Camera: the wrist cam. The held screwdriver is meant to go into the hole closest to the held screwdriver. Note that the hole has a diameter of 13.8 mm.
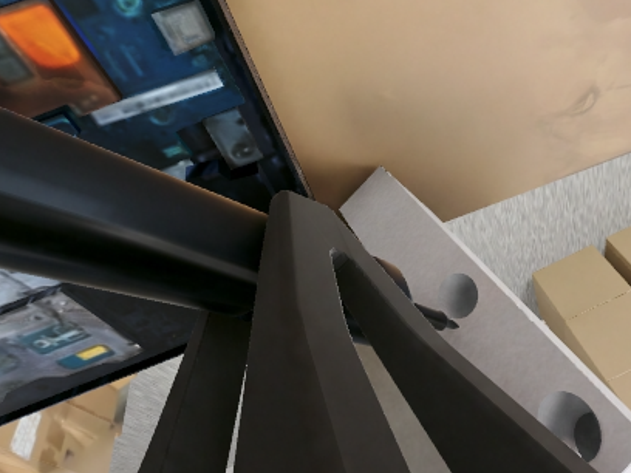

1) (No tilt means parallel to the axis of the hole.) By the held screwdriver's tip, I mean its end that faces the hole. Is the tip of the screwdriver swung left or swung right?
It's swung right.
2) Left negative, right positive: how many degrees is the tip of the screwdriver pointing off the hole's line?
5.6°
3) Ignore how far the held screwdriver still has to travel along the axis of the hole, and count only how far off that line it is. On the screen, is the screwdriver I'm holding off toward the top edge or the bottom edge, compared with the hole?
bottom
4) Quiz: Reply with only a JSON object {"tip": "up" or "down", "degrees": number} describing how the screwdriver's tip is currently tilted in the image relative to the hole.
{"tip": "up", "degrees": 5.3}
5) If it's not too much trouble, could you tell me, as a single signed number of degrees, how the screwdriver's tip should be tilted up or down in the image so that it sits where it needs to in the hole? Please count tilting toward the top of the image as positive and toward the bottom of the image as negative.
-5.3°
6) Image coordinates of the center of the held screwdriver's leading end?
(458, 326)
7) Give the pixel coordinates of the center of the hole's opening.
(457, 295)
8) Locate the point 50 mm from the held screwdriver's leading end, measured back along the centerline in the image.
(342, 291)
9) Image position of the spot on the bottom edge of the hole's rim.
(461, 318)
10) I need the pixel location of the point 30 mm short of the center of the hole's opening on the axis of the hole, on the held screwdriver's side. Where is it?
(408, 260)
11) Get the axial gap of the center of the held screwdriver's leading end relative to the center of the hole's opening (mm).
4 mm
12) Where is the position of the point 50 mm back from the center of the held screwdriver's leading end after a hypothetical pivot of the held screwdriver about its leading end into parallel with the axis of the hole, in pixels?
(359, 264)
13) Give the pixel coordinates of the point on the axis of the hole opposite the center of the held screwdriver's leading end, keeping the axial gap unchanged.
(452, 291)
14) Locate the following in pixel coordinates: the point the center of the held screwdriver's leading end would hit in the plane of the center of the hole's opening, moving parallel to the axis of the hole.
(463, 330)
